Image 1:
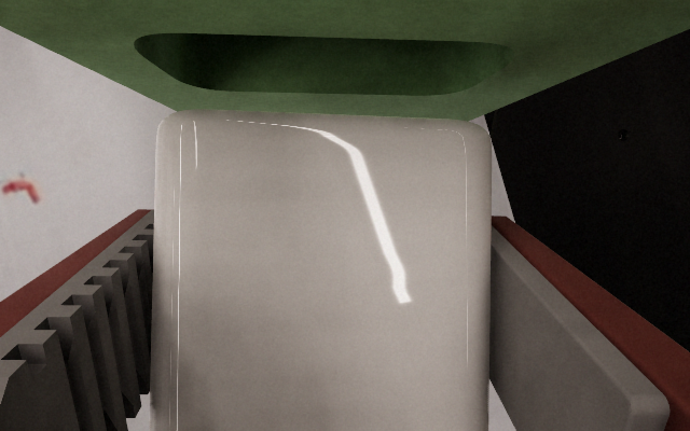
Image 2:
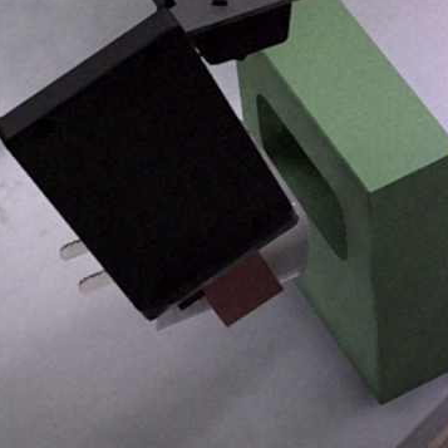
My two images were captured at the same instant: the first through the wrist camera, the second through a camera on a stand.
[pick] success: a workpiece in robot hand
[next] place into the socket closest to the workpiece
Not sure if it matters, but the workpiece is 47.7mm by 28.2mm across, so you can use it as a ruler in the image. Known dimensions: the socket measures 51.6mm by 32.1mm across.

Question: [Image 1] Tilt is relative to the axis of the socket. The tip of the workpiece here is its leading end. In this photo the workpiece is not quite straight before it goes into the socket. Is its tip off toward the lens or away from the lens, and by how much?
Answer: Away from the lens, 6°
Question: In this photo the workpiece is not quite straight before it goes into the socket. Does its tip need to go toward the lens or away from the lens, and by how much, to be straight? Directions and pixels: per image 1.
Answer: Toward the lens, 6°
